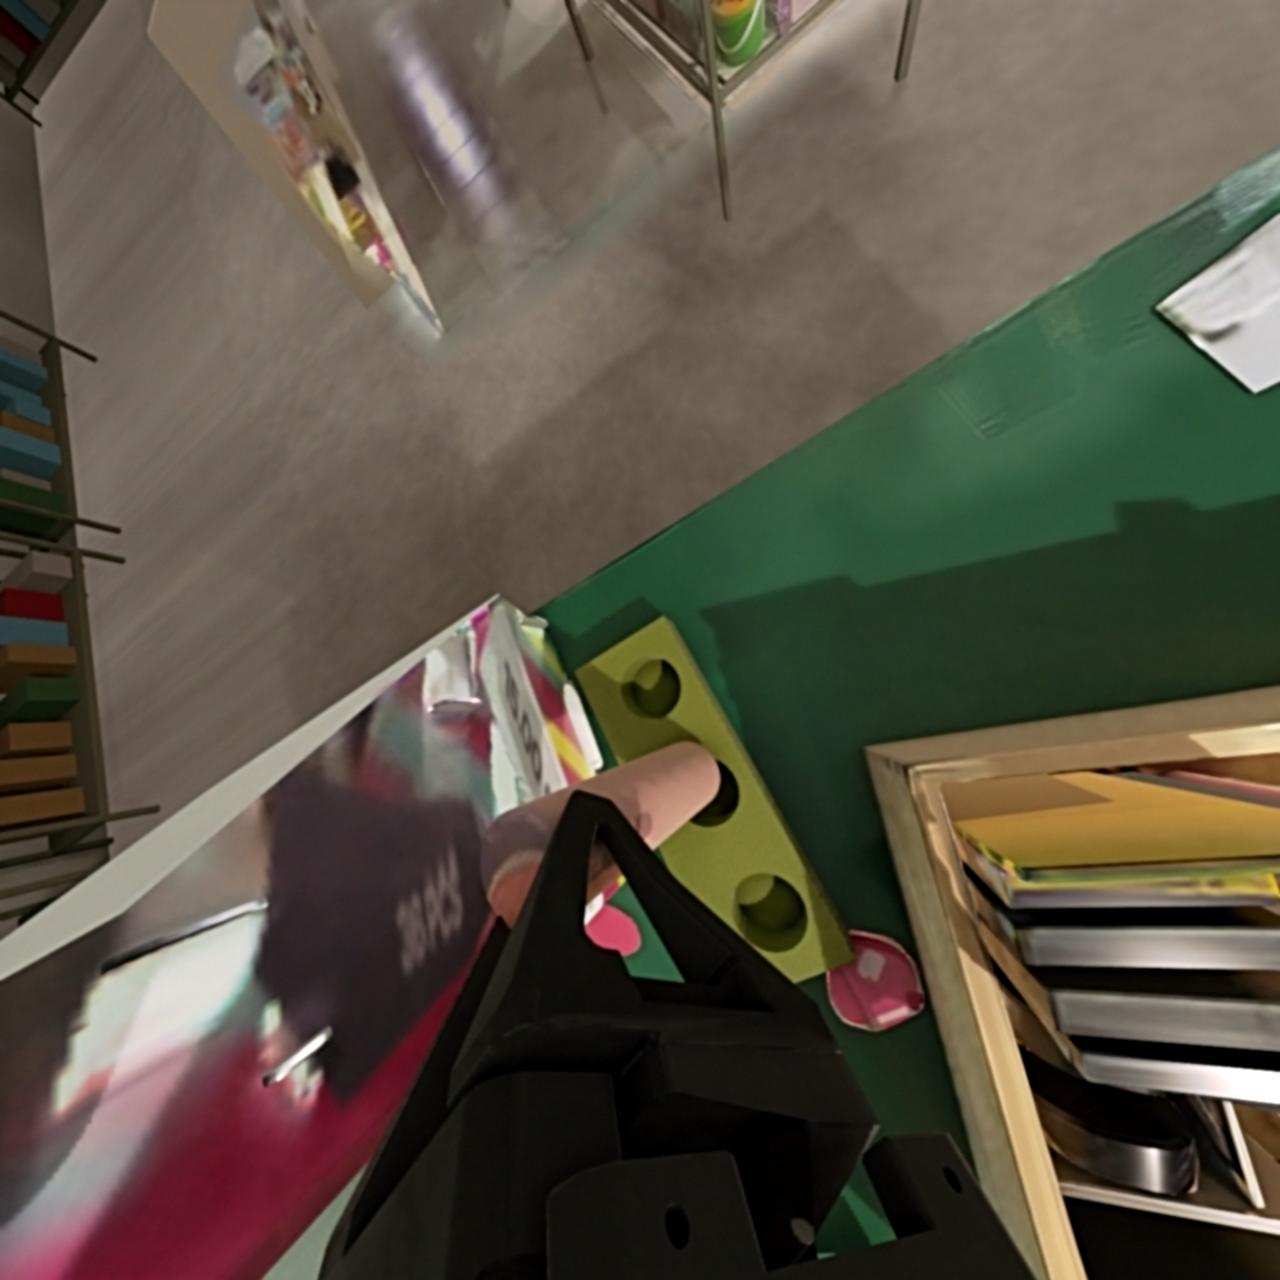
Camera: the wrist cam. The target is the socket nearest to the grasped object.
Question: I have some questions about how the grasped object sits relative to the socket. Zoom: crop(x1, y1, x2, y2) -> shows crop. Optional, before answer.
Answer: crop(580, 700, 740, 860)
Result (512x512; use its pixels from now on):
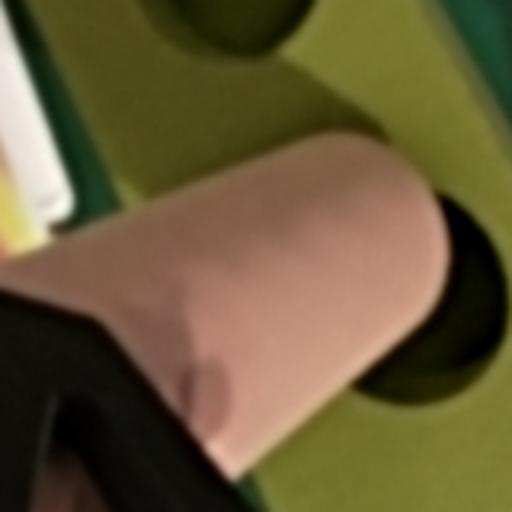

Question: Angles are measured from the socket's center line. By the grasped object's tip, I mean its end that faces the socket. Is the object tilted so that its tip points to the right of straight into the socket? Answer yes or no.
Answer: yes

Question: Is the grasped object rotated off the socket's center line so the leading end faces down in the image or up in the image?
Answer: up

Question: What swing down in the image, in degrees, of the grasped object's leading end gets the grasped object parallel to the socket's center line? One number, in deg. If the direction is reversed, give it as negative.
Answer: 4

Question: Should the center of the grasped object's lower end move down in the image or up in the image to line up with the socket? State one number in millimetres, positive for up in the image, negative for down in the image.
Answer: -10.1

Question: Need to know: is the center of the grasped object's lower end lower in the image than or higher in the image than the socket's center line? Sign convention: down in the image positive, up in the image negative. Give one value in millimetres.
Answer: -10.1
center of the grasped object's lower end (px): (350, 235)
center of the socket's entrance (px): (399, 292)
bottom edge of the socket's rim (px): (401, 407)
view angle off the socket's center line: 16°
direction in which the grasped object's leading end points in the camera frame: [0.48, 0.06, 0.88]
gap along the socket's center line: 5.2 mm
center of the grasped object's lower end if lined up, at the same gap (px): (394, 299)
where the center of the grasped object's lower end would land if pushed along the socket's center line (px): (356, 230)
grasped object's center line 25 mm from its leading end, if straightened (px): (317, 263)
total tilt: 11°
